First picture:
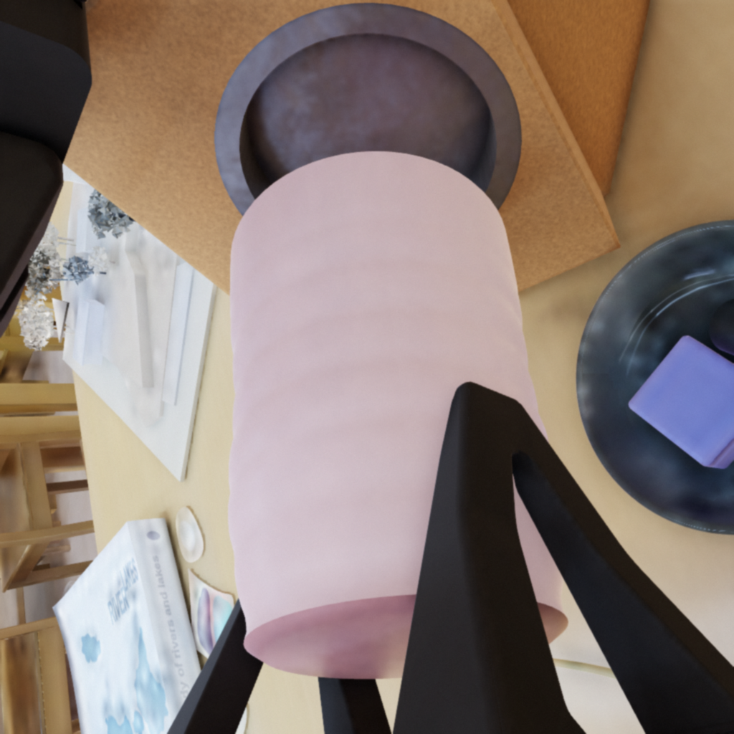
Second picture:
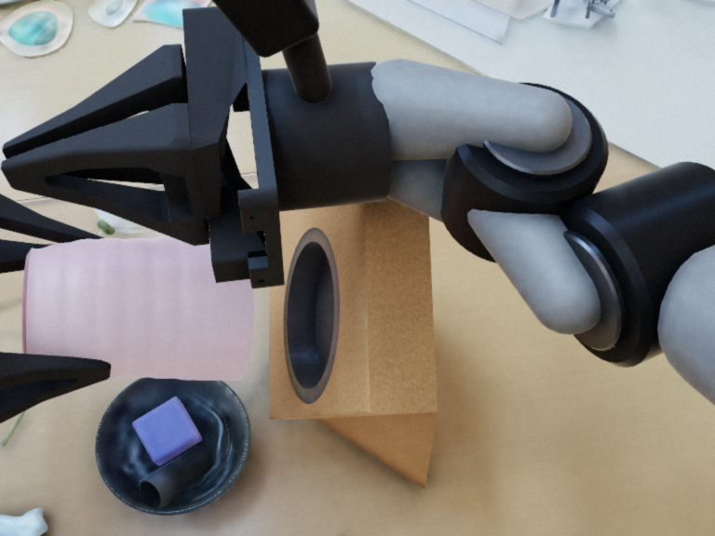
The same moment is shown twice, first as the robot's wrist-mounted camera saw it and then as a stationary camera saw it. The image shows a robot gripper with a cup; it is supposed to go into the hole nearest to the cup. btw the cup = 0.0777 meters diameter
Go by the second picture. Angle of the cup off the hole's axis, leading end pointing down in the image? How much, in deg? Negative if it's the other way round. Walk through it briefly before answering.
Leading end at (239, 305)
50 mm back along its center line: (141, 305)
If it were straight, that would be at (141, 302)
The difference has a component of 3.6 px down in the image
At about 1.99 px/mm, that's 3.6 / 1.99 = 1.8 mm
Its rear end leans asin(1.8 / 50) = 2° that way, so its leading end points up in the image
=> -2

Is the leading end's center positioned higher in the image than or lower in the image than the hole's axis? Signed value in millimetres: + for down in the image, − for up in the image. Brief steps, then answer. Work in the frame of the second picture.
Leading end at (239, 305), hole at (308, 315)
Gap along the axis ≈ 35.5 mm
Pushed straight in, it lands at (303, 308)
Its miss has a component of 6.8 px up in the image
Scale that way ≈ 1.86 px/mm
Offset = 6.8 / 1.86 = 3.7 mm
=> -3.7

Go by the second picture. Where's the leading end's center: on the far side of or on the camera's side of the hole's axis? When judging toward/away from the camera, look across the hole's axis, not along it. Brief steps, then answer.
The second picture: leading end at (239, 305), hole at (308, 315)
The first picture: leading end at (369, 266), hole at (367, 164)
Let g be the gap along the axis, d the offset away from the second picture's camera, and s the offset downward in the second picture
s ≈ -3.7 mm
In the second picture it looks 36.4 mm out along the axis: 0.95 g + 0.32 d = 36.4
In the first picture it looks 27.9 mm out along the axis: 0.57 g + 0.74 d - 0.37 s = 27.9
Solving: g = 35.4 mm, d = 8.6 mm
=> far side

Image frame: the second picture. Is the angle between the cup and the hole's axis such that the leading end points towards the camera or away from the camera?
towards
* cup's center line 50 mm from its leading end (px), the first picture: (380, 416)
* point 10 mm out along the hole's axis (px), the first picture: (367, 184)
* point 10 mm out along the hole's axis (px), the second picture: (290, 314)
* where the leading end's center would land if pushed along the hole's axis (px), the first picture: (369, 189)

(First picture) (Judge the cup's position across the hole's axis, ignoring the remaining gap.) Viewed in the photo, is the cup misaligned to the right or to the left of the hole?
Right

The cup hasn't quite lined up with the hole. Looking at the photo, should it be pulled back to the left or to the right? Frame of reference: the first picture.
It should be pulled back to the left.

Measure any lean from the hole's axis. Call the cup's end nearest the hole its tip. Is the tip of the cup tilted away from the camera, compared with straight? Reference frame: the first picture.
No

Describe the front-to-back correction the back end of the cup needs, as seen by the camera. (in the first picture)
Leaning toward the camera
